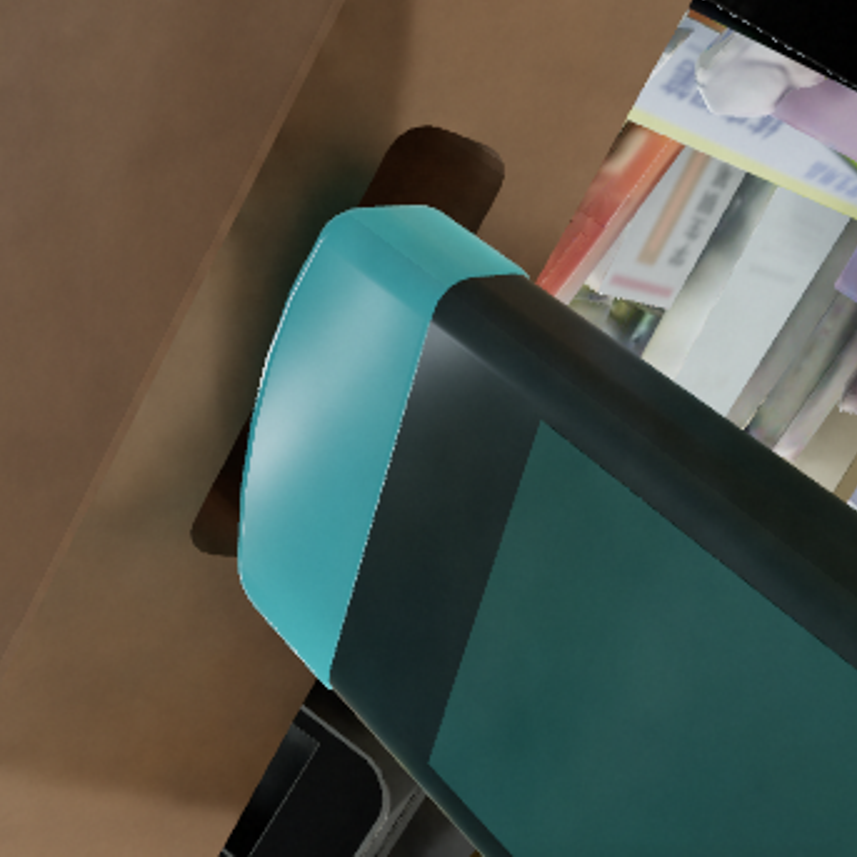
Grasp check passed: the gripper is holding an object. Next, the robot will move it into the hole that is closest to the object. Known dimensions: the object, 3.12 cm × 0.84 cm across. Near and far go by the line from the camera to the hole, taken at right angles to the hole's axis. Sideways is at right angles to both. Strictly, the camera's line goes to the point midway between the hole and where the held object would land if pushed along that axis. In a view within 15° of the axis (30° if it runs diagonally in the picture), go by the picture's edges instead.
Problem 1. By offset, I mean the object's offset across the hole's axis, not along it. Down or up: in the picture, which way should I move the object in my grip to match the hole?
up

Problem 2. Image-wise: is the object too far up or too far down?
Too far down

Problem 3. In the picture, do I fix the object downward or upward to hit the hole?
Fix it upward in the picture.

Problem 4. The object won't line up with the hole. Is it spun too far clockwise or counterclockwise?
It's spun 16° too far counterclockwise.

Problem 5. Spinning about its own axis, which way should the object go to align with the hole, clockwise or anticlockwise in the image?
It should go clockwise.

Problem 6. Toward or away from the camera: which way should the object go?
Away from the camera

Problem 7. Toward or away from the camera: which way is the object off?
Toward the camera

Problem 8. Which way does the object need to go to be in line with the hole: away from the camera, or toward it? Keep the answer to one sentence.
It needs to go away from the camera.
